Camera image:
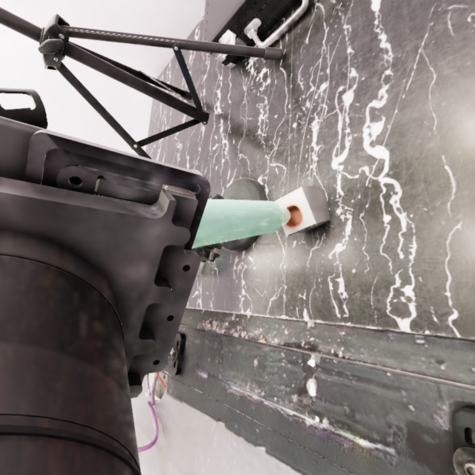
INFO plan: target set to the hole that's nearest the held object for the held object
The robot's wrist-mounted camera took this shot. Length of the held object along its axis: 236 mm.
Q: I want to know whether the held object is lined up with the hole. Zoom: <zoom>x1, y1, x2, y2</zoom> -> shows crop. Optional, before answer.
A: <zoom>220, 170, 320, 270</zoom>
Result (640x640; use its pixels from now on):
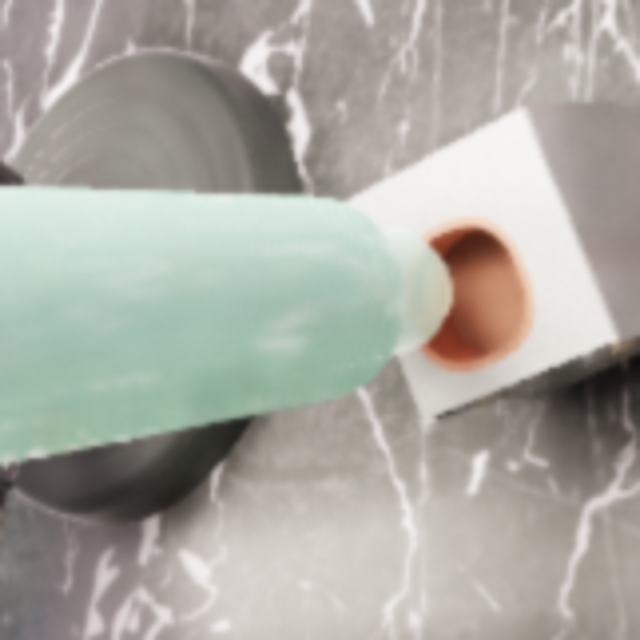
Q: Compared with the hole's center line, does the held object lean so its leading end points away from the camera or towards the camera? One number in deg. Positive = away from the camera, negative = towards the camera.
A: 7
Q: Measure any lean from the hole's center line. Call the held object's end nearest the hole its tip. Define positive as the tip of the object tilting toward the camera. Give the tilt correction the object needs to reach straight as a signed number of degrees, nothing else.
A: 7
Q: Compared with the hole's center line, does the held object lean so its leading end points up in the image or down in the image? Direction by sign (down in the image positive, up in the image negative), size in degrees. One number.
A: 3
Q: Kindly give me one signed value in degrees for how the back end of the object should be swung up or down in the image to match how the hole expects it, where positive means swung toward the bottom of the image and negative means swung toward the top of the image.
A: +3°
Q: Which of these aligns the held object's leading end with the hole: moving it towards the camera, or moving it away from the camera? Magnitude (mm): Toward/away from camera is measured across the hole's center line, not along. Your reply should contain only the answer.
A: 9 mm towards
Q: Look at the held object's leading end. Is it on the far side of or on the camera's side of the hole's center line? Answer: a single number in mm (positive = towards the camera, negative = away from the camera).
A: -9
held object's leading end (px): [410, 291]
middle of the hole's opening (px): [464, 294]
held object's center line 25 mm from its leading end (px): [345, 296]
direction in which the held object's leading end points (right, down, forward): [0.55, -0.10, 0.83]
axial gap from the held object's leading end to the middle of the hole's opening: 3 mm
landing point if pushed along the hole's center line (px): [419, 289]
